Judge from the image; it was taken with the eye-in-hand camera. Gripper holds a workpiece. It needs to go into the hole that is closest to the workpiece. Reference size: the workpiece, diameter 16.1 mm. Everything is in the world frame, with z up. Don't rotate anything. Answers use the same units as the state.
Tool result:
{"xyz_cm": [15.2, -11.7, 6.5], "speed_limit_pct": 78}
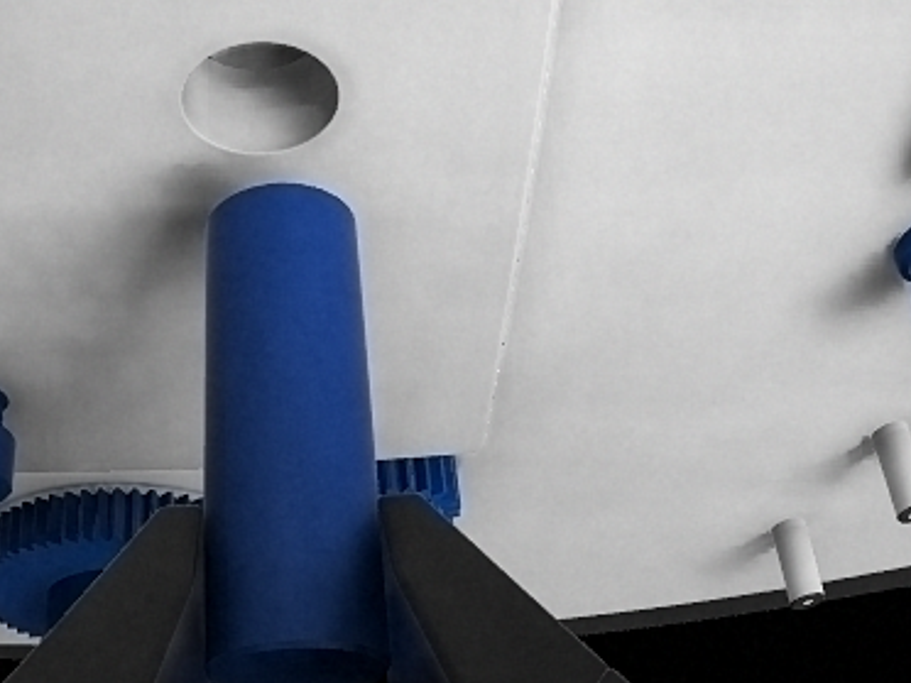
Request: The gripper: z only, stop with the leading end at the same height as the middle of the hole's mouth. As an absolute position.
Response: [15.2, -11.7, 5.4]
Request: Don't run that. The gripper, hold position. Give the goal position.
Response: [15.2, -11.7, 6.5]
